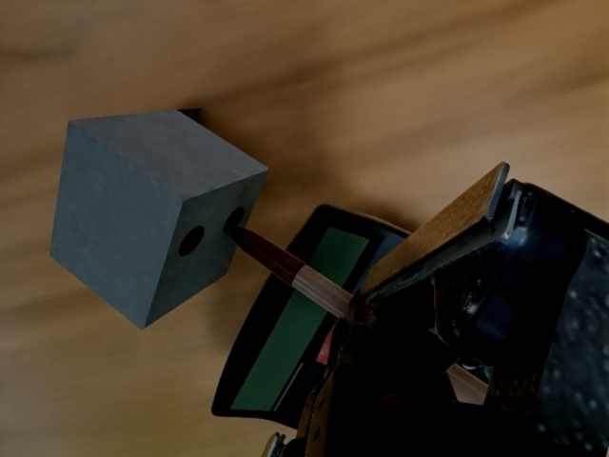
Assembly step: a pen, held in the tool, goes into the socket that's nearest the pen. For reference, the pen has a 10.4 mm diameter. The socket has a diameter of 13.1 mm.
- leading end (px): (229, 228)
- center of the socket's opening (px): (233, 220)
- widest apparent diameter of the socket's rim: 32 px
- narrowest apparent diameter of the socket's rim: 12 px
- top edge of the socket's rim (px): (243, 206)
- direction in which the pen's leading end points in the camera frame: [-0.81, -0.52, 0.27]
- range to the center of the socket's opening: 17.6 cm
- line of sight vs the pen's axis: 66.2°
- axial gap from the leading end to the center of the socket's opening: 1 mm
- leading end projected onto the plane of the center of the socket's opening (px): (228, 227)
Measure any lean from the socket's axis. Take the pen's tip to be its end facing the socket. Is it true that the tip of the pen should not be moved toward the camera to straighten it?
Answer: No
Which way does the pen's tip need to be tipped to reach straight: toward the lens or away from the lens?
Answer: Toward the lens, by 2.7°.
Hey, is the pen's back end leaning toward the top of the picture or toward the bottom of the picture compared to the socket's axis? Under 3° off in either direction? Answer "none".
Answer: none
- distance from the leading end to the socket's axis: 4 mm
